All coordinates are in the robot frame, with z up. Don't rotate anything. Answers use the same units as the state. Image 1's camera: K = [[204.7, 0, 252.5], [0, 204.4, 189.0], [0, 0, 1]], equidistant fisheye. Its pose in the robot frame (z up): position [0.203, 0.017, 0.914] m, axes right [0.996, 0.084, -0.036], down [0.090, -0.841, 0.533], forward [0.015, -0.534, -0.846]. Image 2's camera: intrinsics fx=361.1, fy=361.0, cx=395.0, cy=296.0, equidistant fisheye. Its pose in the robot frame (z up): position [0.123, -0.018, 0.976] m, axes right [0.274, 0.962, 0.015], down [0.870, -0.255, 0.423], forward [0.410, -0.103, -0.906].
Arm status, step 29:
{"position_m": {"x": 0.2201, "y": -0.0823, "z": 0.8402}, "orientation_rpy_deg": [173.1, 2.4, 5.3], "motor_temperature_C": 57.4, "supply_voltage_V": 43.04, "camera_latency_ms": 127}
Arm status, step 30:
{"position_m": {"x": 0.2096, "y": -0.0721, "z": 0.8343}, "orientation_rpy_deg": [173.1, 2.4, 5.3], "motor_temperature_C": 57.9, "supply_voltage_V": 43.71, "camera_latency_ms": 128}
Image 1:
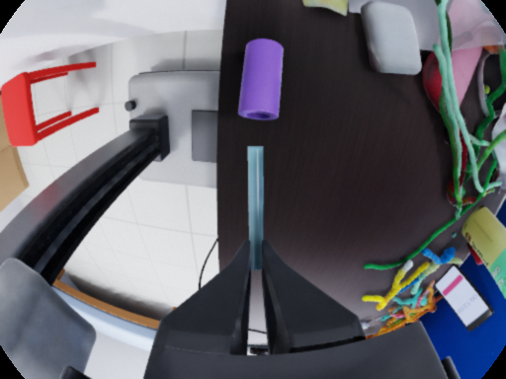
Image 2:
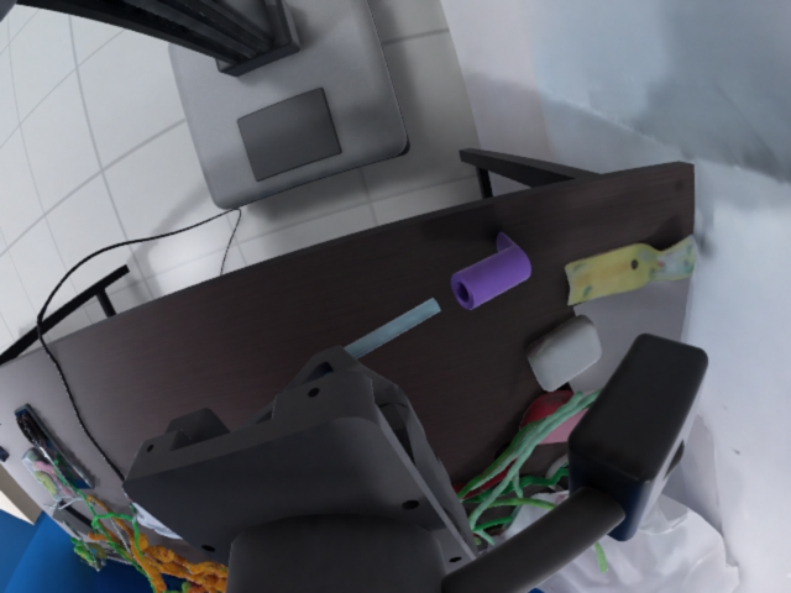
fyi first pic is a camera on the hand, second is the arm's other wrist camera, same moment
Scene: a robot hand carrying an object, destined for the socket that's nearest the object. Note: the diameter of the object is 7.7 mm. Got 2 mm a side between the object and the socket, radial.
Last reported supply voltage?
43.71 V

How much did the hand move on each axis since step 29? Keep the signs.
{"x": -0.0105, "y": 0.0102, "z": -0.0059}

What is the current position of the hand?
{"x": 0.2096, "y": -0.0721, "z": 0.8343}
